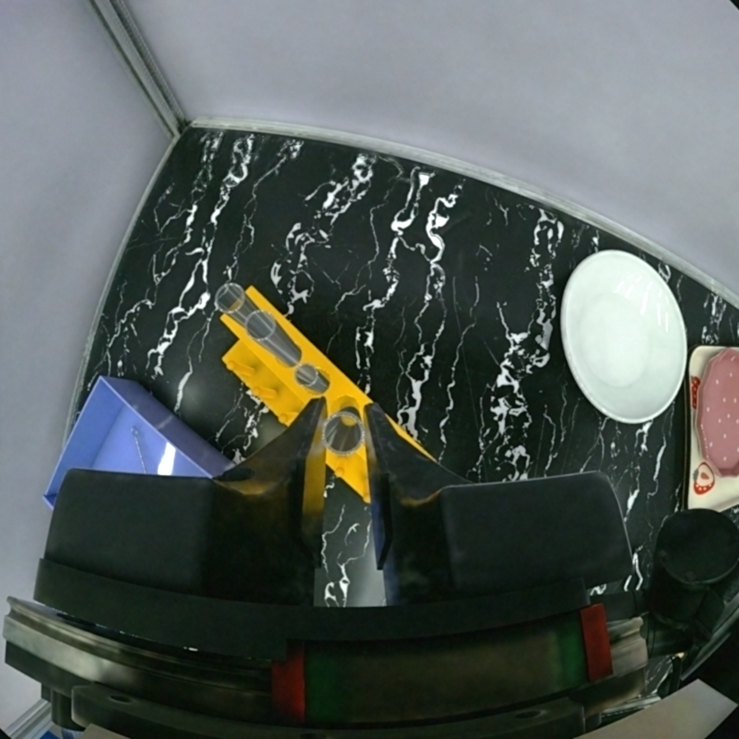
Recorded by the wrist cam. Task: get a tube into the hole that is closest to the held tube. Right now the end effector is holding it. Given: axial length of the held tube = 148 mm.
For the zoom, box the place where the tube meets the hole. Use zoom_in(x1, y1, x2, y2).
zoom_in(300, 370, 400, 470)
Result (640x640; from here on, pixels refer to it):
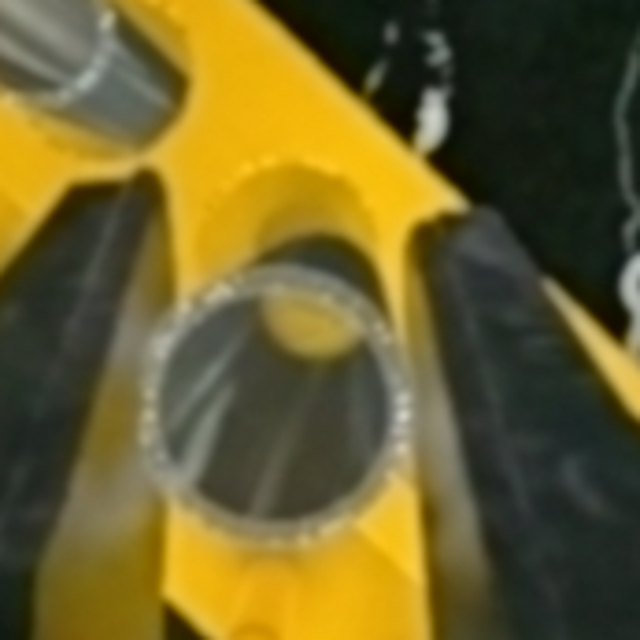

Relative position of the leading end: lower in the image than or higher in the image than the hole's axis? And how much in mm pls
Lower, 5.3 mm

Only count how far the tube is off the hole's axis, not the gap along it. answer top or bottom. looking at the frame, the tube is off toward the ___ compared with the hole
bottom

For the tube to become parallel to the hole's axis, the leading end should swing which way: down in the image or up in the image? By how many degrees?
Down, 1°

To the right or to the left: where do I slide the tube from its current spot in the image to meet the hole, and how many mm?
To the left, 4.2 mm

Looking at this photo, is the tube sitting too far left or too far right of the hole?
It's sitting too far right.
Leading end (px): [320, 295]
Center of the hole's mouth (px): [288, 248]
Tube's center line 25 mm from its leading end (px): [315, 305]
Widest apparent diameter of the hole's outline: 178 px
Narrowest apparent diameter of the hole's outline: 175 px
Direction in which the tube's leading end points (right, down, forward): [-0.03, 0.08, 1.00]

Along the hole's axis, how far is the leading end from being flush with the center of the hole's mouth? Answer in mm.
Can't tell exactly when looking along the axis: about 0 to 28 mm. A look from the side would settle it.
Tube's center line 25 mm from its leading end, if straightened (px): [316, 300]
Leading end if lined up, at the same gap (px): [283, 248]
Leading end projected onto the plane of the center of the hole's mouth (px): [322, 291]
